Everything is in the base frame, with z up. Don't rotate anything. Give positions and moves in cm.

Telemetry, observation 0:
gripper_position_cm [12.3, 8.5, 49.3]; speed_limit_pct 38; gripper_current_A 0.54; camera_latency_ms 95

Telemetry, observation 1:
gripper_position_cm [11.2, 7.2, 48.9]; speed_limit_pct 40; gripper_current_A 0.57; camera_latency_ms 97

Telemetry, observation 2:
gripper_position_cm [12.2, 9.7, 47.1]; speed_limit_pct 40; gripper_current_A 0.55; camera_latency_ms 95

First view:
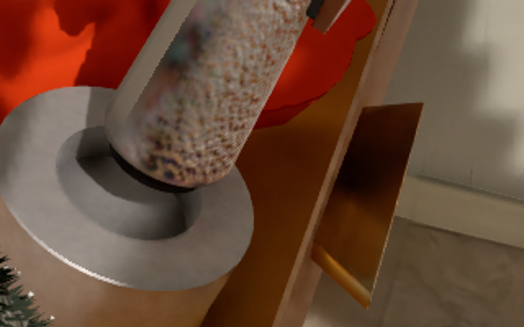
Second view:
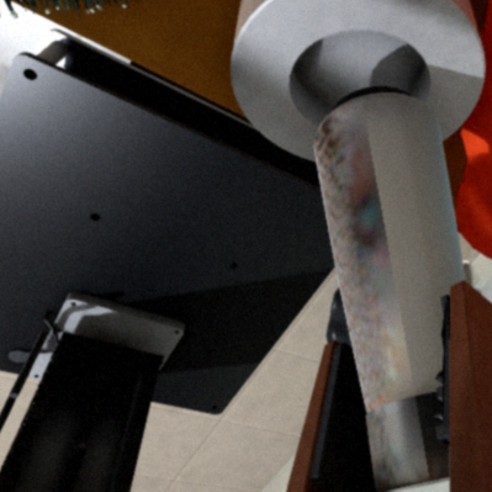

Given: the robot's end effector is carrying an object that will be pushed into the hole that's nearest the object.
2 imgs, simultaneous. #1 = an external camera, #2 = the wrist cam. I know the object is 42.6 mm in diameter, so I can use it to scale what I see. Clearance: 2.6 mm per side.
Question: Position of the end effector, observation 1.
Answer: [11.2, 7.2, 48.9]
